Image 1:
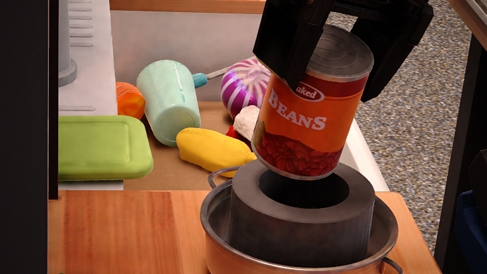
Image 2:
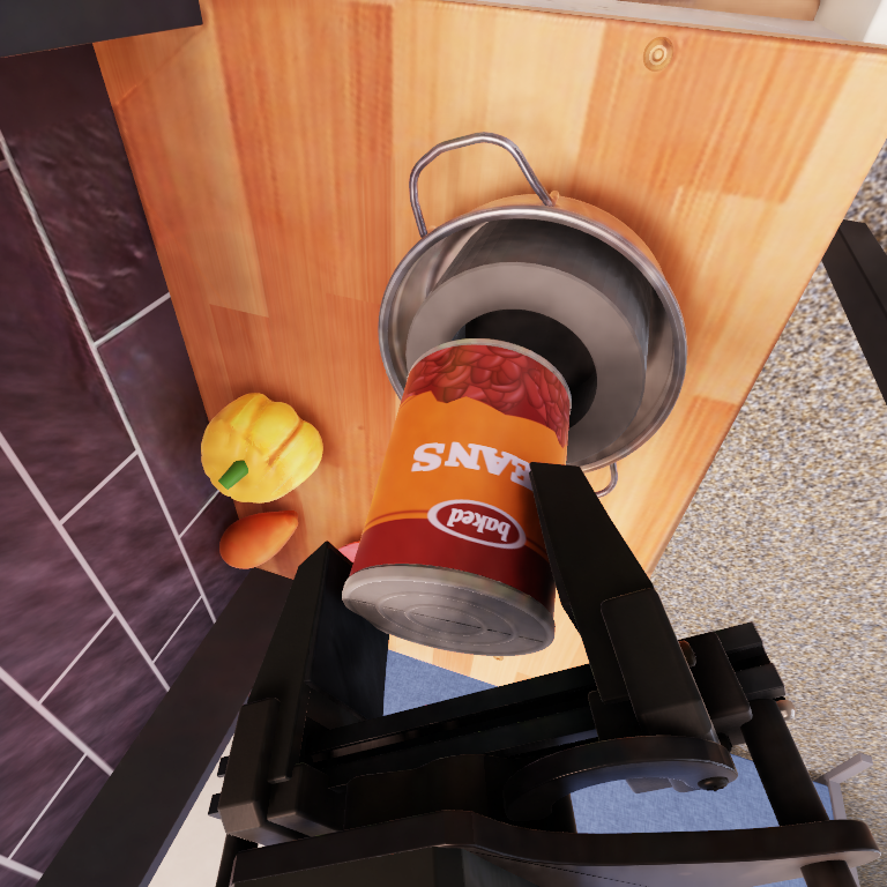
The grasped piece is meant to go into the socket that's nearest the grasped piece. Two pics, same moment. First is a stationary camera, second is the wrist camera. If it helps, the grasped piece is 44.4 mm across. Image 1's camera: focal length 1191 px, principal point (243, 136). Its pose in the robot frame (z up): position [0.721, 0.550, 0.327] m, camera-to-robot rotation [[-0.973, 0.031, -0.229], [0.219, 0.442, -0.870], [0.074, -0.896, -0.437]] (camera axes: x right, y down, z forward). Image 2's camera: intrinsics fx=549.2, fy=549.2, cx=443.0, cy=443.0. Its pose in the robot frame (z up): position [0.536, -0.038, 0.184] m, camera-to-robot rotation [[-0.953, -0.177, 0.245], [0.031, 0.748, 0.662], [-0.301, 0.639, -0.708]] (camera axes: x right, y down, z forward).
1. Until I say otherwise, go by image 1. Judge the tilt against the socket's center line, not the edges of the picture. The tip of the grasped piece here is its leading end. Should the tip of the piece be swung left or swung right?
It should be swung right.
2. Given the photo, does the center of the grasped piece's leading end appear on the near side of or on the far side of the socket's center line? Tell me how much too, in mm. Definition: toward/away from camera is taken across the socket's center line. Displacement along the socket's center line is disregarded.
Far side, 2.8 mm
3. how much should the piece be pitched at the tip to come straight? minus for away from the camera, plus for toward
+11°
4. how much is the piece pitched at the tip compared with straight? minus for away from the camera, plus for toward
-11°
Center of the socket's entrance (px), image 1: (303, 185)
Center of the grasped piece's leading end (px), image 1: (294, 151)
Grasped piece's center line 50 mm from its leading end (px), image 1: (321, 68)
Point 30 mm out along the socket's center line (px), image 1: (309, 131)
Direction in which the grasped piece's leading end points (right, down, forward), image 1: [-0.22, 0.77, 0.59]
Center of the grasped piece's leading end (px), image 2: (487, 398)
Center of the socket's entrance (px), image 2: (517, 379)
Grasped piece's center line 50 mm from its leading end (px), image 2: (455, 571)
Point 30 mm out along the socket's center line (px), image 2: (493, 444)
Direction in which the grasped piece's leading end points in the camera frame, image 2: [0.19, -0.80, 0.56]
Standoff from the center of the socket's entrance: 17.1 mm
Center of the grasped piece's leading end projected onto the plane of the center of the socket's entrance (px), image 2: (501, 364)
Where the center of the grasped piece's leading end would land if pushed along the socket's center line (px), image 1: (291, 181)
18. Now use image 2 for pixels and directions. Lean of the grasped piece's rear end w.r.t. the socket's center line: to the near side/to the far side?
Far side
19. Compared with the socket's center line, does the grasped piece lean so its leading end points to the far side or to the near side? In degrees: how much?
Near side, 11°
